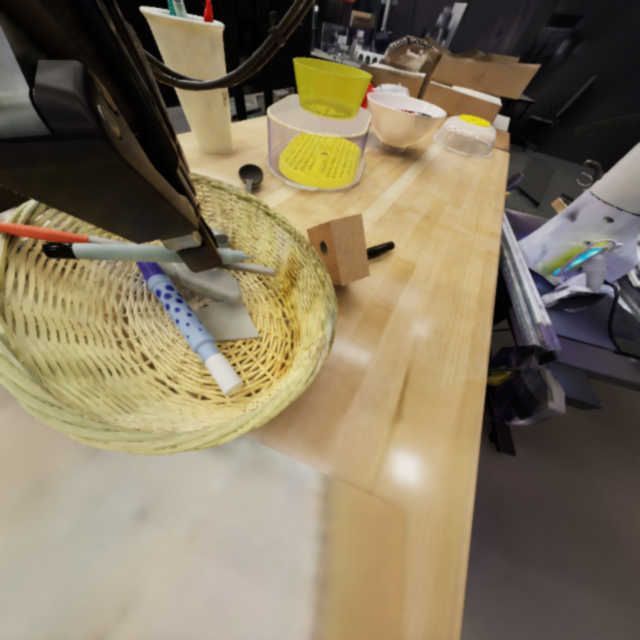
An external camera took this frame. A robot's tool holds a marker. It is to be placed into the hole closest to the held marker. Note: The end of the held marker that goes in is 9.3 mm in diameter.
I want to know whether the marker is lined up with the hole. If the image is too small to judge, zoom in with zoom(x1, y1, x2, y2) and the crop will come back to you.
zoom(200, 160, 370, 330)
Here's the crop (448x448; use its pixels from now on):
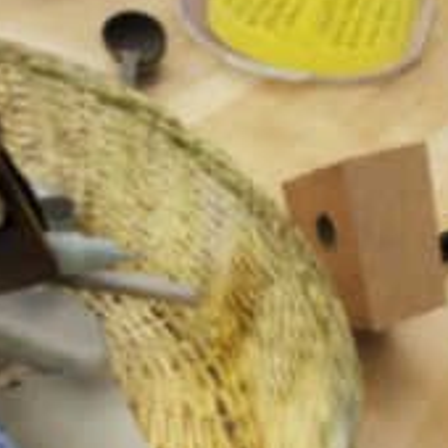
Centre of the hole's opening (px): [325, 232]
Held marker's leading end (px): [141, 256]
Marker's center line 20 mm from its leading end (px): [69, 253]
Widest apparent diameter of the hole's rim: 35 px
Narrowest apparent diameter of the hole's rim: 16 px
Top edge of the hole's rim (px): [321, 215]
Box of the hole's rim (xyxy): [317, 214, 334, 249]
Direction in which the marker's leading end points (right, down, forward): [0.87, -0.12, 0.48]
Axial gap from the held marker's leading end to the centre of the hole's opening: 61.0 mm
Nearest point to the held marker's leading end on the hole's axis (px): [153, 280]
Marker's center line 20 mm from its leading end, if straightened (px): [74, 273]
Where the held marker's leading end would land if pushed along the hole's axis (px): [312, 212]

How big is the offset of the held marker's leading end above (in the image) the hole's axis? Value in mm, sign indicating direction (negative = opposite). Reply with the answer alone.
7.6

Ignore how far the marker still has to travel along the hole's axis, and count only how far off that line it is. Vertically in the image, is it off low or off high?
High

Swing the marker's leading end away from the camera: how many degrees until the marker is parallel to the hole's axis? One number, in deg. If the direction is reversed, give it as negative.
-3

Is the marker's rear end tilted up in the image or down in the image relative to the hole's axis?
Up

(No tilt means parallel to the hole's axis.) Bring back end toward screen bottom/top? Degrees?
Toward screen bottom, 16°

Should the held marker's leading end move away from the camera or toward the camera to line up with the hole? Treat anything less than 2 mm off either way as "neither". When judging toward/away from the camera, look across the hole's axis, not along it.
Toward

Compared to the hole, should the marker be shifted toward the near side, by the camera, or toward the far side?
Toward the near side, 6.2 mm.
